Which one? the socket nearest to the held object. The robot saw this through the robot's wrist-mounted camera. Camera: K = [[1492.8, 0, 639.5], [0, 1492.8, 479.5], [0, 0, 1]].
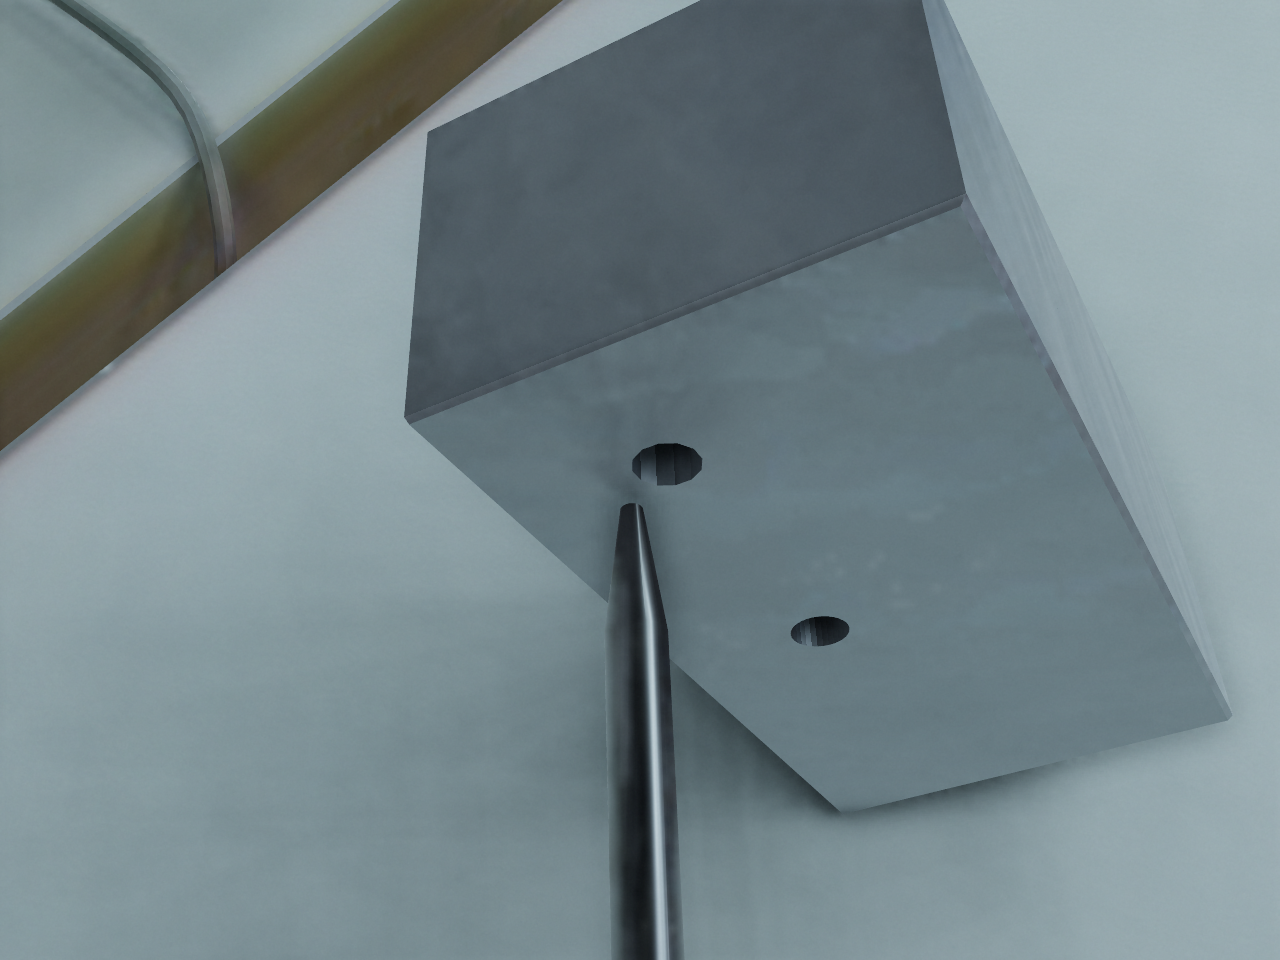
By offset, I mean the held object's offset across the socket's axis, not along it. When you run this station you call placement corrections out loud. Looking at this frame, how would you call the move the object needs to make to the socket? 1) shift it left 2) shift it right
2
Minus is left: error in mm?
-2.9 mm
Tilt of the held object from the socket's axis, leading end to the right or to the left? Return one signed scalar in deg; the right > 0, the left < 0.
0
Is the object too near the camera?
No
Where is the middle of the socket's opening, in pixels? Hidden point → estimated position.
[667, 464]
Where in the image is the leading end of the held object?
[631, 509]
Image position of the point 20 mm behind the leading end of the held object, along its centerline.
[639, 744]
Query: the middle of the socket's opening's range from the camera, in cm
11.3 cm
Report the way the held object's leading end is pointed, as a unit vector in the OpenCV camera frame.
[-0.03, -0.80, 0.59]
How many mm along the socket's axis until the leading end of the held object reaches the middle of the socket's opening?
1.4 mm
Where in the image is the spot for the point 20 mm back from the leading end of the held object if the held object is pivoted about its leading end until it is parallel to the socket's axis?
[639, 744]
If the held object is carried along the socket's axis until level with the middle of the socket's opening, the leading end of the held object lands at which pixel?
[631, 495]
